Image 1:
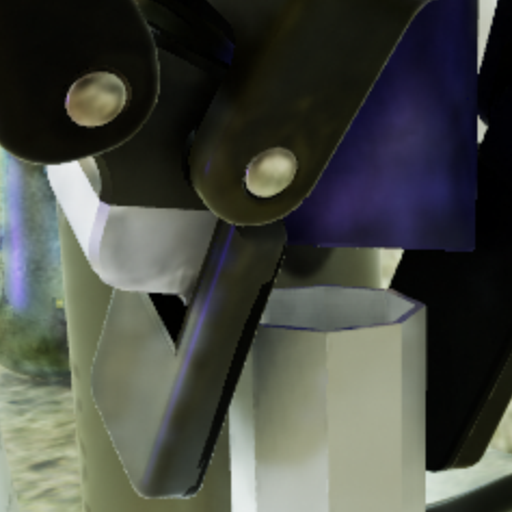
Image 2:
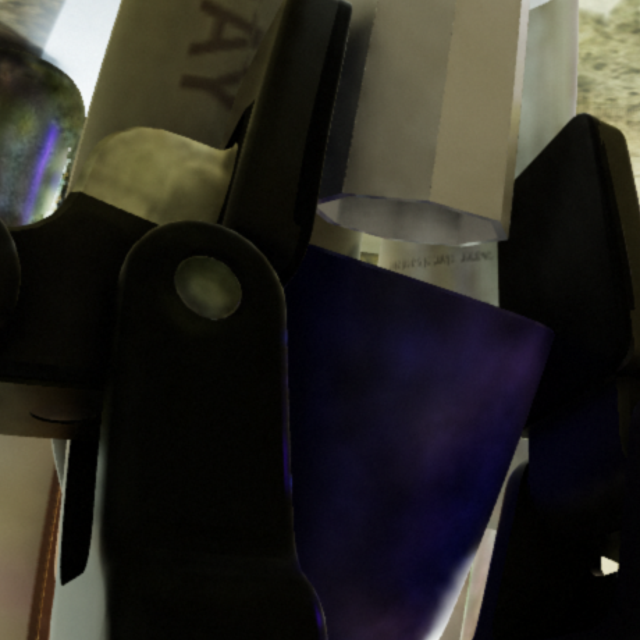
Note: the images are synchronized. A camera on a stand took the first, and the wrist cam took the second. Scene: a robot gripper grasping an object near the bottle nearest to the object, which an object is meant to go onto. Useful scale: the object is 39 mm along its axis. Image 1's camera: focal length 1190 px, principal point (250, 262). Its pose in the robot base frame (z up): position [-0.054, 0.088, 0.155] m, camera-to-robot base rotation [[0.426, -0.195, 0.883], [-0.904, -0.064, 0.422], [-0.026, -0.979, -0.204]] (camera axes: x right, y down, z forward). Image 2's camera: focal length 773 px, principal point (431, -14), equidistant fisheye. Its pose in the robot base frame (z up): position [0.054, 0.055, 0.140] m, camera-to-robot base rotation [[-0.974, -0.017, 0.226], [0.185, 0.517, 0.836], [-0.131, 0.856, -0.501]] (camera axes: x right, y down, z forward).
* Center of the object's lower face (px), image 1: (324, 246)
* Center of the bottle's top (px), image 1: (325, 306)
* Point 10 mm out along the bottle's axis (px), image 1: (324, 223)
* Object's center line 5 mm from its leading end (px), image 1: (325, 204)
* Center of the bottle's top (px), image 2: (407, 223)
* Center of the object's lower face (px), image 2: (402, 285)
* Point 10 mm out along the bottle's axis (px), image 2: (394, 308)
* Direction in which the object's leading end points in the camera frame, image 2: [0.31, -0.85, 0.42]
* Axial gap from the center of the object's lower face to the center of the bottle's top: 7.3 mm
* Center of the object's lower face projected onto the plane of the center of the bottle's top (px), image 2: (411, 223)
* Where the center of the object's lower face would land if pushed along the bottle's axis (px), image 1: (325, 307)

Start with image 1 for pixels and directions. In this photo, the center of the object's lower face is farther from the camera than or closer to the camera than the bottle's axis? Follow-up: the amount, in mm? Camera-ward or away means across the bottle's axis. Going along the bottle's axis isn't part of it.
0.5 mm closer

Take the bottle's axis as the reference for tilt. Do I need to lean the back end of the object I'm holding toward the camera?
Yes.

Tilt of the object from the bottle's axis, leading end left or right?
Left

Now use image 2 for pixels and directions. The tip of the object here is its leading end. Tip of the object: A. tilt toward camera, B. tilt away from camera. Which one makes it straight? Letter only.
B

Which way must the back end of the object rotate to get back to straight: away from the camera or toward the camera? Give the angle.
Toward the camera, 4°
